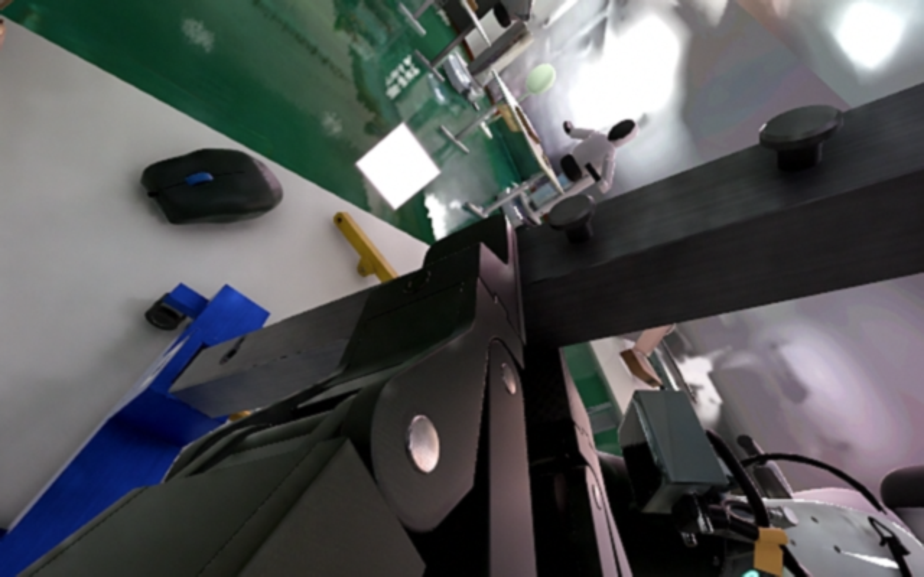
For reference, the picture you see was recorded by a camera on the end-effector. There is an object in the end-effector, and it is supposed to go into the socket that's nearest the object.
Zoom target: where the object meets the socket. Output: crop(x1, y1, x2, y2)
crop(60, 240, 380, 560)
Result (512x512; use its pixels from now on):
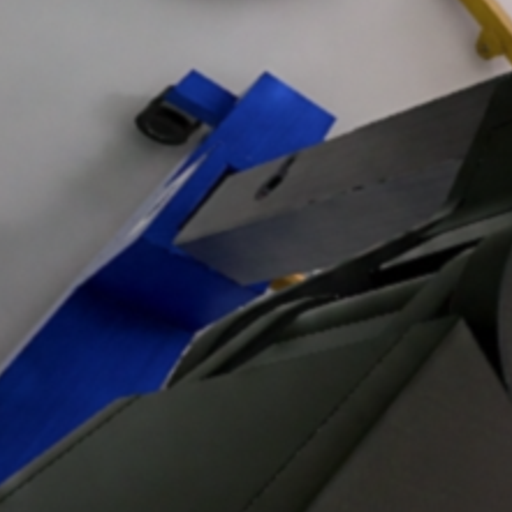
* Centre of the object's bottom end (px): x=236, y=230
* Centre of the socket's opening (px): x=241, y=215
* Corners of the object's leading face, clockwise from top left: x=228, y=174, x=293, y=218, x=244, y=287, x=168, y=244
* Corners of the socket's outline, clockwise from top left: x=227, y=165, x=296, y=204, x=255, y=268, x=175, y=229
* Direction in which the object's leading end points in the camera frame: [-0.85, 0.27, 0.44]
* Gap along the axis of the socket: 13.0 mm
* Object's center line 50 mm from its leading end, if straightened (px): x=349, y=151
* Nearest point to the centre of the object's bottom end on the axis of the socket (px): x=265, y=198
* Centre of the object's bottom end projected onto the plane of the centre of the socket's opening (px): x=212, y=247

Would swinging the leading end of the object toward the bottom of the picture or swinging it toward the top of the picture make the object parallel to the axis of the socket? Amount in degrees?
Down, 7.4°

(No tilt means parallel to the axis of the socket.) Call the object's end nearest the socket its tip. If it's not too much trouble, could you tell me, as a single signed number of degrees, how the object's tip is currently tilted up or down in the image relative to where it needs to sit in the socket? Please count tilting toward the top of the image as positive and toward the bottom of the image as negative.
+7.4°

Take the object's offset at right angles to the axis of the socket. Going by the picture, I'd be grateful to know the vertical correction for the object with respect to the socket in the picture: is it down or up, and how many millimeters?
Up, 10.6 mm

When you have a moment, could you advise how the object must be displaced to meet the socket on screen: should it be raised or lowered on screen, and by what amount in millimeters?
Raised, 10.6 mm

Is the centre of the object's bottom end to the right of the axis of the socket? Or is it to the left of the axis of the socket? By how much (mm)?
Left, 2.2 mm

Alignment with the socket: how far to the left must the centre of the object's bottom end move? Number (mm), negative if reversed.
-2.2

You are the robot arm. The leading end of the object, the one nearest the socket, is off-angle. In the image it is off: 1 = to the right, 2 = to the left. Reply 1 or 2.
2

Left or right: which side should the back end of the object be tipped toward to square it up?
Left
